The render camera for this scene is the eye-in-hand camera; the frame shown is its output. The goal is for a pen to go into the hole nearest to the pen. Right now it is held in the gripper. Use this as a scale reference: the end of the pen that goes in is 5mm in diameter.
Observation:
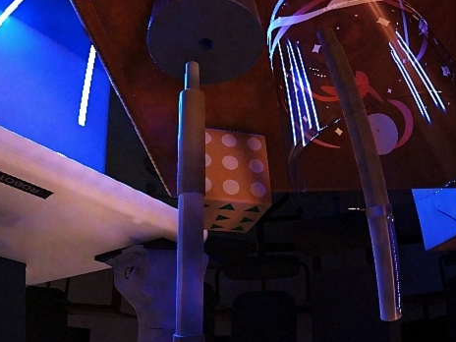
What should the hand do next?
Tilt the pen's tail end 9.3° nearer to the camera, pivoting on its leading end. Move the pen 5.2 mm to the right and 4.5 mm further from the camera. Then slide it straight in.
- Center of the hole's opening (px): (205, 44)
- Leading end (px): (192, 64)
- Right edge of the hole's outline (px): (213, 44)
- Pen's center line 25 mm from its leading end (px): (192, 121)
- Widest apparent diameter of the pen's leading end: 13 px
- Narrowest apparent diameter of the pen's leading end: 8 px
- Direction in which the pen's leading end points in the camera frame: [0.02, -0.98, 0.22]
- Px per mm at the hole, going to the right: 2.4
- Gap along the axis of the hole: 19.2 mm
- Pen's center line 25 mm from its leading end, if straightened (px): (191, 113)
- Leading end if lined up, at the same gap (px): (206, 73)
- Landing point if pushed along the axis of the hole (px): (193, 36)
